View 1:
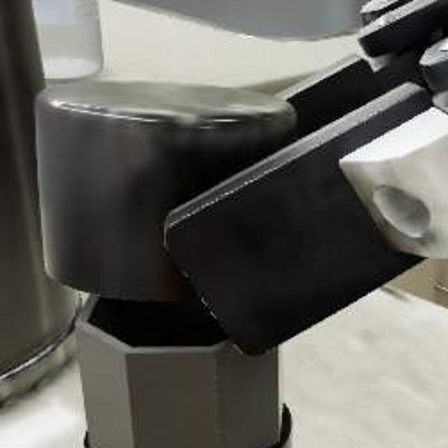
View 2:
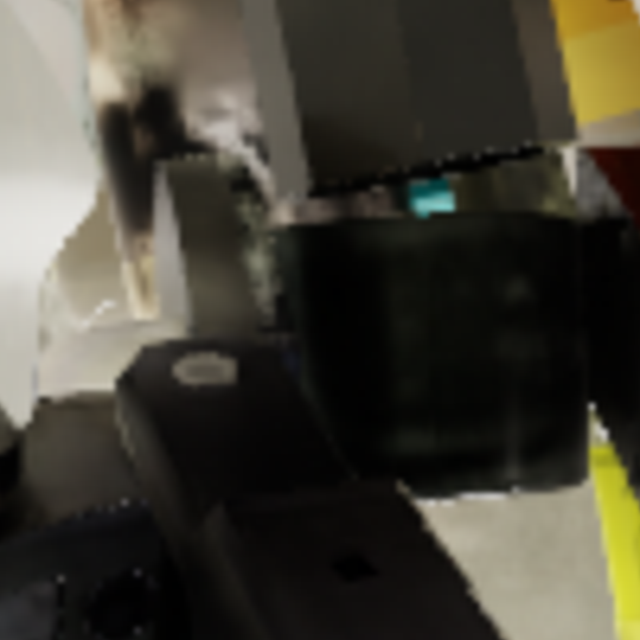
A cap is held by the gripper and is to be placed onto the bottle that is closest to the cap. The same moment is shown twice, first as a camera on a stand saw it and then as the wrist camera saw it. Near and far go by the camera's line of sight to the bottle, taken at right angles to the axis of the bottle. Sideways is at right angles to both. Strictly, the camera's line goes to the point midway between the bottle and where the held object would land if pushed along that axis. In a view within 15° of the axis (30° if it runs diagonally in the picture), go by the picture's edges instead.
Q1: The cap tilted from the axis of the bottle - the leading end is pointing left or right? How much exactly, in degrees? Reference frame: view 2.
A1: right, 7°
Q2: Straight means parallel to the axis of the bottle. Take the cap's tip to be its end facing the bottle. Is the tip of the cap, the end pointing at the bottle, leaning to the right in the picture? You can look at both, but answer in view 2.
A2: Yes
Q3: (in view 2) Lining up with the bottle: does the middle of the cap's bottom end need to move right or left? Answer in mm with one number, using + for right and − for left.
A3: 3.7
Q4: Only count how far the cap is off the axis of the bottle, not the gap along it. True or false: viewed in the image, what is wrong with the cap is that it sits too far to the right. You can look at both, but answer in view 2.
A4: False
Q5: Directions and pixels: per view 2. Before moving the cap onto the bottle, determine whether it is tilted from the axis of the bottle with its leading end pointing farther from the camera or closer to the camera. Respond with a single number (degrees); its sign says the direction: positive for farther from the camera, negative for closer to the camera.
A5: 4
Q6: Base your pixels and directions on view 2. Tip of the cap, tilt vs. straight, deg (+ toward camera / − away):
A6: -4°
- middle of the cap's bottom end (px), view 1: x=177, y=264
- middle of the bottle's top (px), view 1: x=184, y=305
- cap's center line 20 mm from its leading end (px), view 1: x=174, y=128
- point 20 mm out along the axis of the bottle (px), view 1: x=176, y=175
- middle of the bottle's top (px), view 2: x=428, y=172
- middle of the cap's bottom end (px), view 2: x=399, y=232
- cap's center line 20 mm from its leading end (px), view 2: x=411, y=450
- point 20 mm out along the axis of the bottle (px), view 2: x=467, y=386
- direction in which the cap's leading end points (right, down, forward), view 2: [-0.04, -0.98, 0.18]
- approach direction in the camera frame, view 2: [-0.17, -0.98, 0.14]
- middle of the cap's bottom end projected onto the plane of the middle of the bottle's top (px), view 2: x=389, y=180
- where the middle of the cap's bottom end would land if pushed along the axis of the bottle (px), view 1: x=179, y=294
